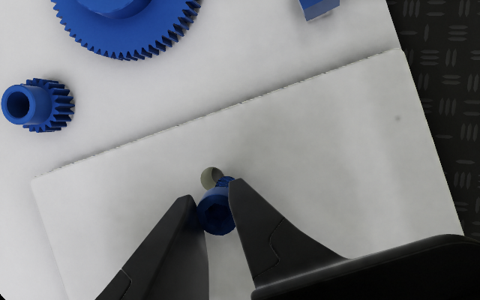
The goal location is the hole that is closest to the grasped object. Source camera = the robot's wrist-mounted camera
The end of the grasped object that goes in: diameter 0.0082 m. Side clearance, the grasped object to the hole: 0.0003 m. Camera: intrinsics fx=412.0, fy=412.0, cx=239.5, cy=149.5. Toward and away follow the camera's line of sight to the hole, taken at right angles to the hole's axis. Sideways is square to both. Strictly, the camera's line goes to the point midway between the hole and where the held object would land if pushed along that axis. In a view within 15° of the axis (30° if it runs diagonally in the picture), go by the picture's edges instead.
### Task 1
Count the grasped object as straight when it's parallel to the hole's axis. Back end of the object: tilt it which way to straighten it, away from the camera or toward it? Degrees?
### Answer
Away from the camera, 3°
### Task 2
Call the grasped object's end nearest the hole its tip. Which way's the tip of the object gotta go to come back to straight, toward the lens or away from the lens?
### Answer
Toward
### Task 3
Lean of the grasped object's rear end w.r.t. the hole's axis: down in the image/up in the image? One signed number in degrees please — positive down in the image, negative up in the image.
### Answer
11
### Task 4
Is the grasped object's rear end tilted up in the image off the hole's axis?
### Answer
No
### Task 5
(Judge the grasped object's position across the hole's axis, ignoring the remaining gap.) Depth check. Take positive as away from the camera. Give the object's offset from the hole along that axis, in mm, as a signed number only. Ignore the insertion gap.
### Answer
-4.2
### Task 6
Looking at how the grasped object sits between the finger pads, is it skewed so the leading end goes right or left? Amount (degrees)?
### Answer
Right, 3 deg
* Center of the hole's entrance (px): [212, 179]
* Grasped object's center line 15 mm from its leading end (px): [222, 200]
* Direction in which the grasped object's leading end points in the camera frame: [0.07, -0.21, 0.97]
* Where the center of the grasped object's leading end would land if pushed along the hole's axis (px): [229, 185]
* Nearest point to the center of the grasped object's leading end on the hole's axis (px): [210, 180]
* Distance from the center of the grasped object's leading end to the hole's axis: 6.6 mm
